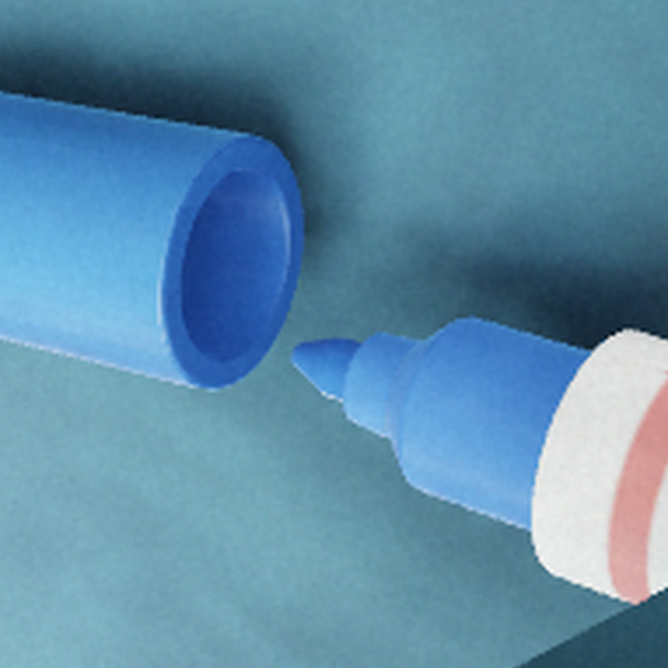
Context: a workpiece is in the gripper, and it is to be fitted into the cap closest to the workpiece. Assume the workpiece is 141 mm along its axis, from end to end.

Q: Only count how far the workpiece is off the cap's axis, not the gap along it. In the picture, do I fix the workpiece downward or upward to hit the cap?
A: Fix it upward in the picture.

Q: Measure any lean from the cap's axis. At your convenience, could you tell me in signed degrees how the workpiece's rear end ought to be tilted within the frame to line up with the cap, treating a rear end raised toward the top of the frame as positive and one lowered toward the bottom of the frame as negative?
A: +5°

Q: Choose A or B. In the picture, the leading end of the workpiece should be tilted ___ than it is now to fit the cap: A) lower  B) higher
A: A

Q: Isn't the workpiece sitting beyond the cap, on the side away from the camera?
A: Yes

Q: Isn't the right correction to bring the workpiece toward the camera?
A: Yes
